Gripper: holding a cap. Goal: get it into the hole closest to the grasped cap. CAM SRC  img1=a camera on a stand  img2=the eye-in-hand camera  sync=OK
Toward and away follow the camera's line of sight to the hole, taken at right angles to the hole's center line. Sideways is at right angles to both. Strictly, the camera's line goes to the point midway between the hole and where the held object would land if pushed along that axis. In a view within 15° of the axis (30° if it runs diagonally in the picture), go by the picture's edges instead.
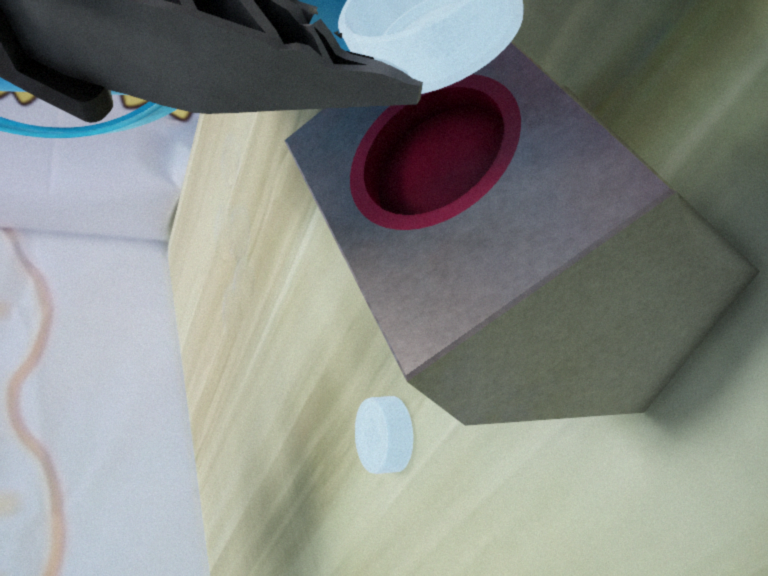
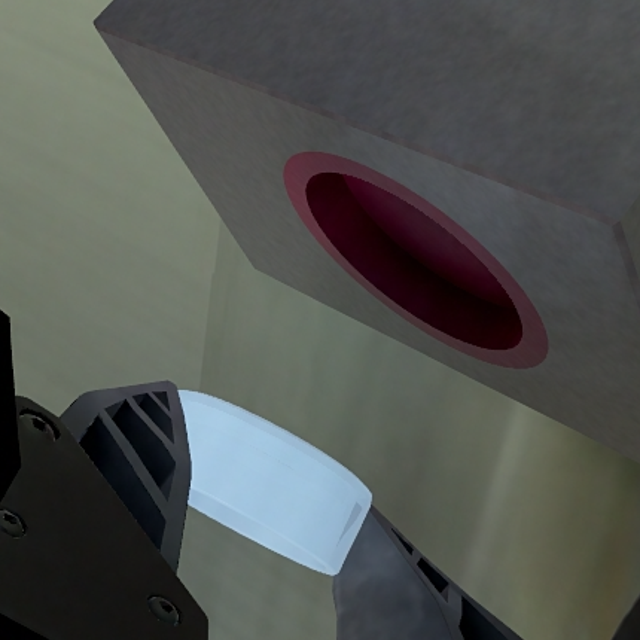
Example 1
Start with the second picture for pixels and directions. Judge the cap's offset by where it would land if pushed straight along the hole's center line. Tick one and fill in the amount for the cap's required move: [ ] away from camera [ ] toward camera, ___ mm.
Toward camera, 16.3 mm

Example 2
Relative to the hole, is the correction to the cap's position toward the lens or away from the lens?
Toward the lens

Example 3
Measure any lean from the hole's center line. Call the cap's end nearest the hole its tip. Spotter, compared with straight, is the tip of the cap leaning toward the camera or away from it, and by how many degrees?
Toward the camera, 2.0°

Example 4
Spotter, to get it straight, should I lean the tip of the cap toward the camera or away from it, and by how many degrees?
Away from the camera, 2.0°

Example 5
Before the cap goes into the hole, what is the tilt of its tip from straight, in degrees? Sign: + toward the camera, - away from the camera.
+2.0°

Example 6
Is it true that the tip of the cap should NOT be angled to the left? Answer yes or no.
yes

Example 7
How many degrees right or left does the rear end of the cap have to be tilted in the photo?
10.5° left.
